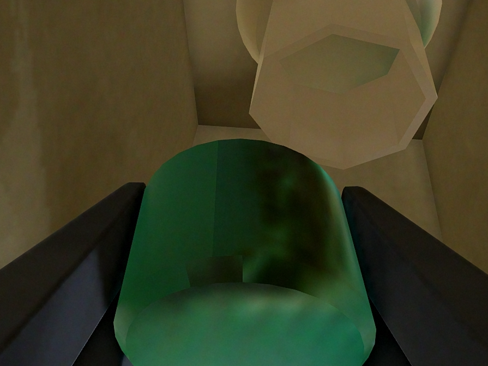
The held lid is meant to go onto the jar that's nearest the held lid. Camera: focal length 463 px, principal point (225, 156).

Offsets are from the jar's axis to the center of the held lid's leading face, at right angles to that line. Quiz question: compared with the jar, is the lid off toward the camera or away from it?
Away from it
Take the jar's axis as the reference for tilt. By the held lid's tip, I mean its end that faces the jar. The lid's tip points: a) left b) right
a
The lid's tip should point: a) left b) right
b
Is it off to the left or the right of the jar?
left
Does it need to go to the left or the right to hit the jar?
right
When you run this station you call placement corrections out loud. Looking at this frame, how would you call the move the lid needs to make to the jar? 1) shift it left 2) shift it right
2
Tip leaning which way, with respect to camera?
Away from the camera.
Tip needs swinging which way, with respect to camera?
Toward the camera.
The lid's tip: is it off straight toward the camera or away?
Away, by 8°.
